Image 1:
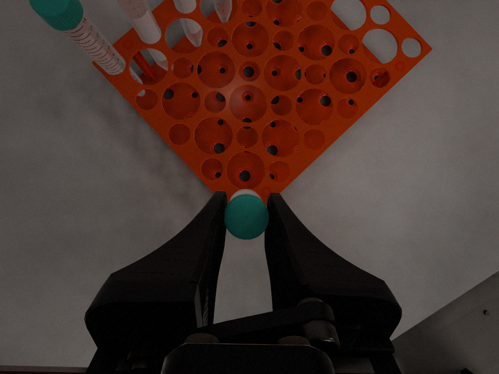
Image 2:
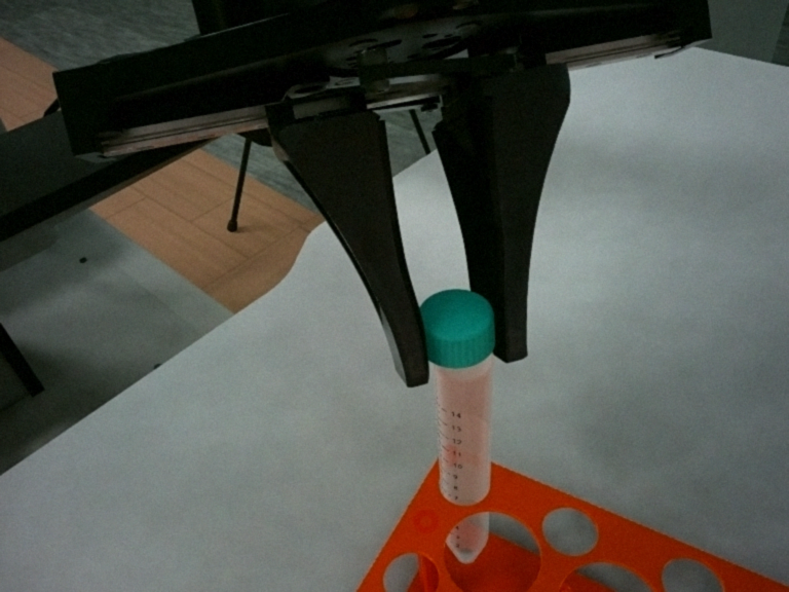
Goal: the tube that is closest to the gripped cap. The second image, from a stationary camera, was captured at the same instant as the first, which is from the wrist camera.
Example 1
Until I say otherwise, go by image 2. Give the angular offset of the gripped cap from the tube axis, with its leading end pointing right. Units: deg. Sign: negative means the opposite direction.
0
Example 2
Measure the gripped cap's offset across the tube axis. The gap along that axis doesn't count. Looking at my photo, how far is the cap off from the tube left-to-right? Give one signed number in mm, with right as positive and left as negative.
-1.8 mm
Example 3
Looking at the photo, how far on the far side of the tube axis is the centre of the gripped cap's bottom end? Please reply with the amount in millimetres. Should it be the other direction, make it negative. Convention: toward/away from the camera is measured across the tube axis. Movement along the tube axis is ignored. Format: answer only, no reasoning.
+4.2
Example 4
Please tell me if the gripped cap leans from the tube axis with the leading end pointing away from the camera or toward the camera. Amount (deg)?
1° toward
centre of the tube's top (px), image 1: (245, 205)
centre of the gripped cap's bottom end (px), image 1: (246, 215)
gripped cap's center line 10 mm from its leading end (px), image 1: (246, 217)
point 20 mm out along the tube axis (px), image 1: (246, 207)
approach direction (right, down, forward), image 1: [-0.03, 0.04, 1.00]
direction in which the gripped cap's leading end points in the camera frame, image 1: [-0.02, 0.03, 1.00]
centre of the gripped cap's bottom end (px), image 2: (456, 340)
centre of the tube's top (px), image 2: (463, 358)
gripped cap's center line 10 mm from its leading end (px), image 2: (455, 313)
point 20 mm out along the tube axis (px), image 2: (461, 304)
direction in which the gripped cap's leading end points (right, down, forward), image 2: [0.08, 0.75, 0.65]
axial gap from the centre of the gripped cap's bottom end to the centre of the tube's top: 2.8 mm
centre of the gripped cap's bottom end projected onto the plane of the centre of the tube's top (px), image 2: (456, 347)
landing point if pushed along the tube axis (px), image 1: (246, 214)
